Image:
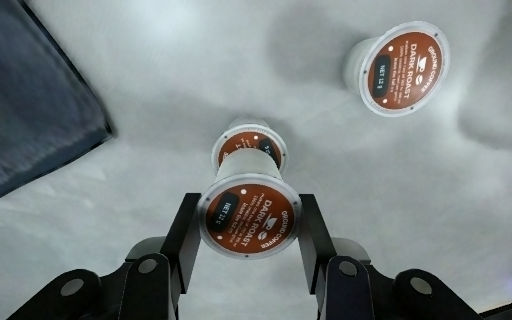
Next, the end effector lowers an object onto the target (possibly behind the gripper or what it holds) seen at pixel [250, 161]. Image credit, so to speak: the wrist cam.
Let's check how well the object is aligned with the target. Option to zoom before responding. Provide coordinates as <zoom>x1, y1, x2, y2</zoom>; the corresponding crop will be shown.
<zoom>140, 80, 320, 260</zoom>
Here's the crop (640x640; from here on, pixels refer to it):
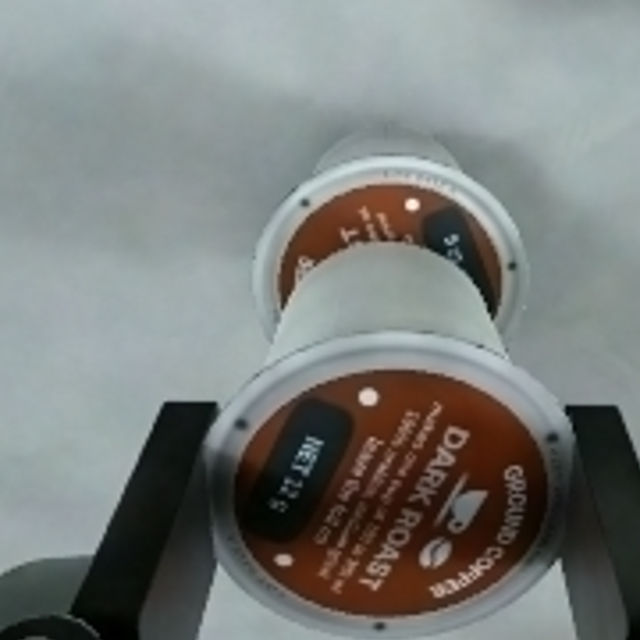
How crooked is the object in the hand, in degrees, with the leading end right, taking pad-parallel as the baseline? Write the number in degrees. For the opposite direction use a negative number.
-2.5
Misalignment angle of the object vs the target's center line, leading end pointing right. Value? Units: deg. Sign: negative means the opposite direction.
-0.5
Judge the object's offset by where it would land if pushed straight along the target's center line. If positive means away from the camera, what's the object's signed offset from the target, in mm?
+6 mm
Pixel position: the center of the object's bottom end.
[385, 334]
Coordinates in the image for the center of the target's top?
[391, 291]
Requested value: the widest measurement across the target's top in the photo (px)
240 px
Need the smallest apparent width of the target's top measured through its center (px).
214 px
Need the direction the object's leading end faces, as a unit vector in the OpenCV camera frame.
[-0.05, -0.43, 0.90]
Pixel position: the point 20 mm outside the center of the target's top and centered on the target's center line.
[393, 347]
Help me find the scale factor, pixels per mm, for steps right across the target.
5.5
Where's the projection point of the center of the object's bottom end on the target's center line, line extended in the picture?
[391, 304]
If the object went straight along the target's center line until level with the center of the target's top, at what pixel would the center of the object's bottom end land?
[385, 321]
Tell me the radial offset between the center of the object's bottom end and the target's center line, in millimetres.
6 mm
